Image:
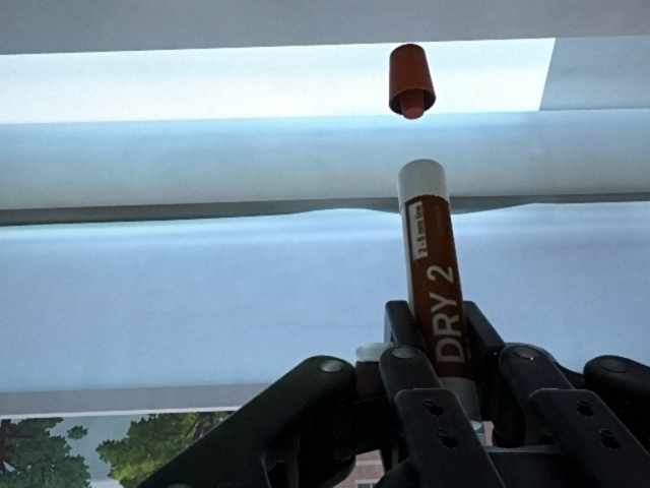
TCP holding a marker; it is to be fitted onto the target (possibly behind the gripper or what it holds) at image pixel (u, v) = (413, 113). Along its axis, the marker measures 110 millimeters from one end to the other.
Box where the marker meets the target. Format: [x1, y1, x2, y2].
[280, 40, 490, 250]
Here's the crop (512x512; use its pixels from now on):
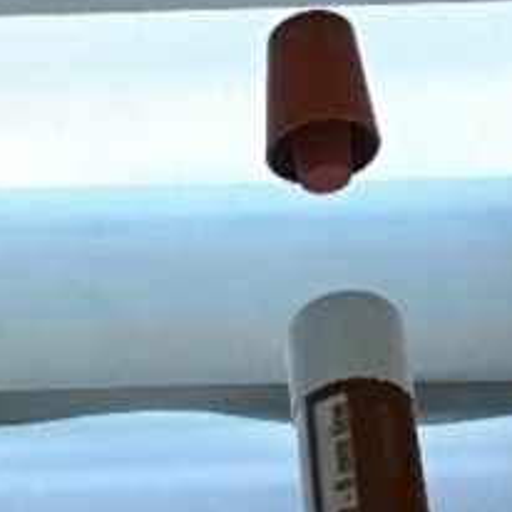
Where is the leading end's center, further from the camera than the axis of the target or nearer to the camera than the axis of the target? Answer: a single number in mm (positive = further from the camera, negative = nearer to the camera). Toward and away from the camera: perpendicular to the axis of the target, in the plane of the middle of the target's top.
-4
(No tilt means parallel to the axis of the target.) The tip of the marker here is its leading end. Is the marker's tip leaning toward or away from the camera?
It's leaning away from the camera.
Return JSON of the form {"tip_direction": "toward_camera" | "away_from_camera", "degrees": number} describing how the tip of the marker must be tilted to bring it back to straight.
{"tip_direction": "toward_camera", "degrees": 14}
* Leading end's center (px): [343, 327]
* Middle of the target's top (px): [326, 180]
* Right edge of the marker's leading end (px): [403, 319]
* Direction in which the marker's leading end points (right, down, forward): [0.01, -0.83, 0.55]
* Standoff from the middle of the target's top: 29 mm
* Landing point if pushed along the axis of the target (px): [325, 168]
